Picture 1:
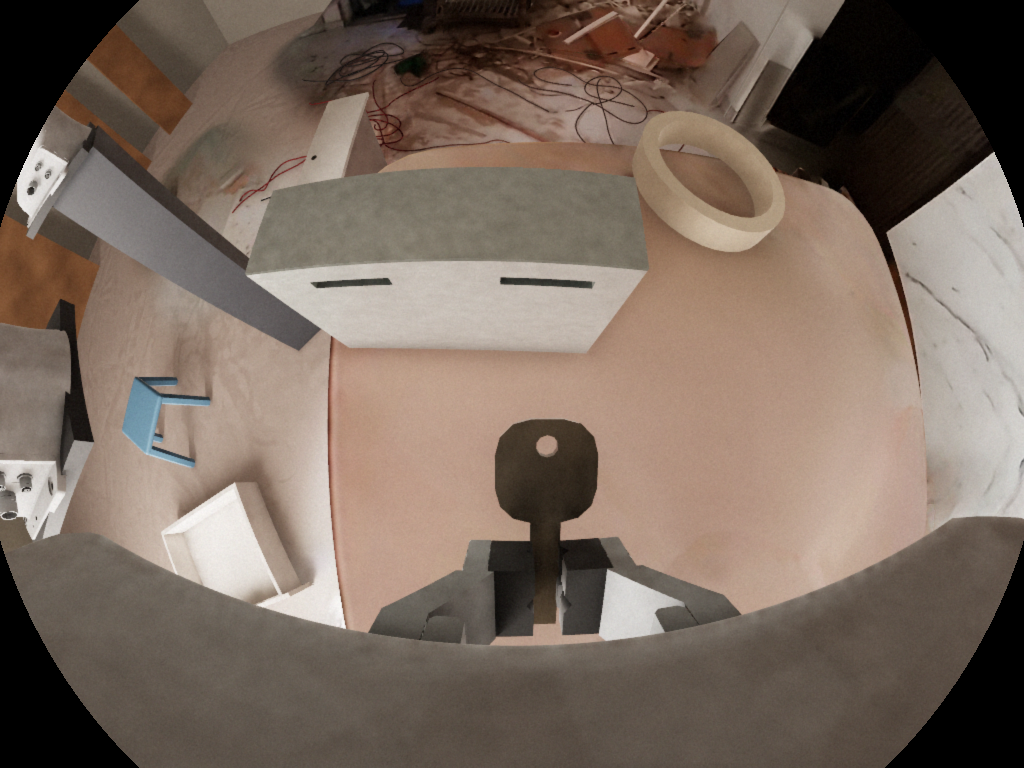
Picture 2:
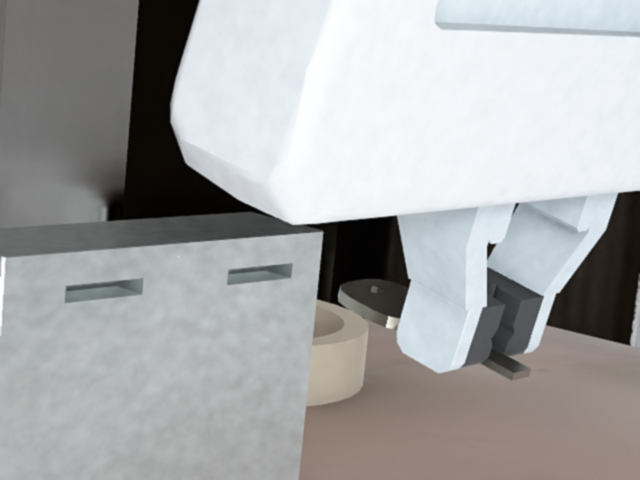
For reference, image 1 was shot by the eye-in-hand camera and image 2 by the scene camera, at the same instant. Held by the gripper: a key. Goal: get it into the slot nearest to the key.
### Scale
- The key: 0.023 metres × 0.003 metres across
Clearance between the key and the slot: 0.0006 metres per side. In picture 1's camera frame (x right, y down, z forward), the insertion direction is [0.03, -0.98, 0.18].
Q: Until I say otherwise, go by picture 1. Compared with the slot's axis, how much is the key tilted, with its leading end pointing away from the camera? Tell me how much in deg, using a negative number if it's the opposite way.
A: -11
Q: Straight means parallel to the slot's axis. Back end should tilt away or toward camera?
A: toward
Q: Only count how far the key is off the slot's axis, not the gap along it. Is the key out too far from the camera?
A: No
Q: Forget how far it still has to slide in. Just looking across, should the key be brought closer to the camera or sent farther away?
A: farther away
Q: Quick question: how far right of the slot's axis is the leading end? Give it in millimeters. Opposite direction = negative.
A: 0.1
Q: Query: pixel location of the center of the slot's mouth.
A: x=547, y=282
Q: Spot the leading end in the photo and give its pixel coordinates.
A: x=546, y=418
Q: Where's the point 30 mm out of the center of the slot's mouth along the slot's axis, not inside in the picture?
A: x=546, y=399
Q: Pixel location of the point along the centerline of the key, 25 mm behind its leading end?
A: x=545, y=524
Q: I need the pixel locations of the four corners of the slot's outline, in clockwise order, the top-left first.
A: x=499, y=277, x=595, y=281, x=592, y=288, x=500, y=284
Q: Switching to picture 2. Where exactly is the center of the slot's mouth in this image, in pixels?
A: x=260, y=274
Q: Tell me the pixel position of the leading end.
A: x=355, y=285
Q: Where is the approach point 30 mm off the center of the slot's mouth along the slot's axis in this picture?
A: x=340, y=297
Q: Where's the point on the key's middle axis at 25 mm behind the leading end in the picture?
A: x=429, y=325
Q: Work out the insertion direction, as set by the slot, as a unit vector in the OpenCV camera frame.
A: [-0.72, -0.19, 0.67]
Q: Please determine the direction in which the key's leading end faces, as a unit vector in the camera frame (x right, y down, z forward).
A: [-0.71, -0.37, 0.60]
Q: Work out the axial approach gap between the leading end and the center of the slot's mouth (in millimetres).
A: 34.9
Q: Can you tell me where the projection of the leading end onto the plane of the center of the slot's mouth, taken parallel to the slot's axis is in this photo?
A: x=261, y=258
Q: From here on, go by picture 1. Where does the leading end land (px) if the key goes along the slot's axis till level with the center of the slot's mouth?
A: x=548, y=275
